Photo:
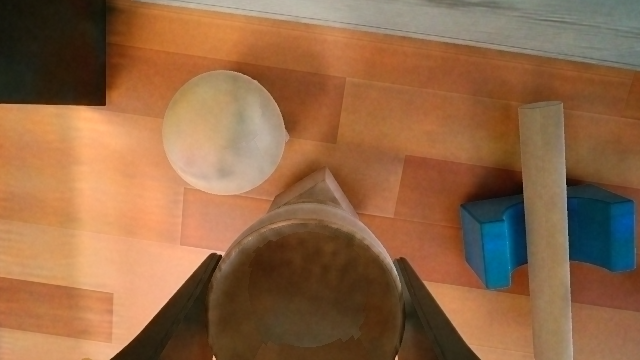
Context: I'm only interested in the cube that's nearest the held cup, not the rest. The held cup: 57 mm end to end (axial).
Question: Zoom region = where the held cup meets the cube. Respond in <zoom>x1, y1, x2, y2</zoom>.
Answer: <zoom>130, 40, 450, 360</zoom>
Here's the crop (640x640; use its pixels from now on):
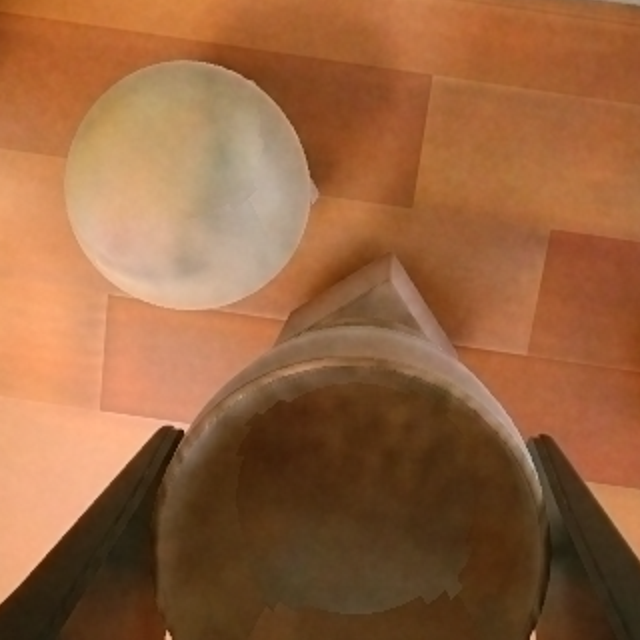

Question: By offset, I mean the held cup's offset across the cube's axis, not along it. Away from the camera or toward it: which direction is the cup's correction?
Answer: Toward the camera.

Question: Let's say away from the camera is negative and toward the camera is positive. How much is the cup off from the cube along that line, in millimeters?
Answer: -5.3 mm

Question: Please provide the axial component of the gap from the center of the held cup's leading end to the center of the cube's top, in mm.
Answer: 12.3 mm

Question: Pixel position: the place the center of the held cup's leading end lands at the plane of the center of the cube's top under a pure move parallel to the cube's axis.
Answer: [365, 401]

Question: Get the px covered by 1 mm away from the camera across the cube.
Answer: 4.8

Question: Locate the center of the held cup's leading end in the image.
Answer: [362, 426]

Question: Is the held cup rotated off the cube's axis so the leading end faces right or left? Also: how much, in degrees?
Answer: left, 0.5°

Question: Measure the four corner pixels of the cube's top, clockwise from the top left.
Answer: [268, 350], [390, 278], [466, 402], [345, 468]

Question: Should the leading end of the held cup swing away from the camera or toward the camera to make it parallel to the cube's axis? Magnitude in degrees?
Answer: toward, 8.1°

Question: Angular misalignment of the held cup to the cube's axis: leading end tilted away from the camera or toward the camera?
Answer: away
